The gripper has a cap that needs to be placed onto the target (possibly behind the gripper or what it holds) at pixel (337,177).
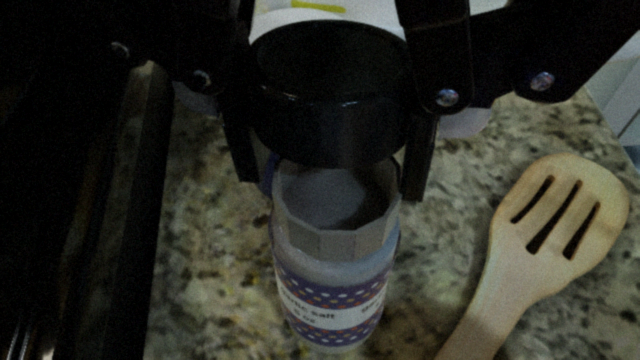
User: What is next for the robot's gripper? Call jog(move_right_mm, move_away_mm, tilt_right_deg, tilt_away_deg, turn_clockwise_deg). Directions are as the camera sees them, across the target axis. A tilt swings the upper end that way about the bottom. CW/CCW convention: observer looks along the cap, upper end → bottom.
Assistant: jog(1.8, -9.9, 1, -12, 0)
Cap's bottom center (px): x=332, y=121
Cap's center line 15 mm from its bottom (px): x=332, y=74
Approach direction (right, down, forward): [0.01, 0.58, 0.82]
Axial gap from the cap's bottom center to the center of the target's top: 13.8 mm
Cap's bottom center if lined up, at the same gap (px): x=338, y=148
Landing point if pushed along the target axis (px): x=332, y=151
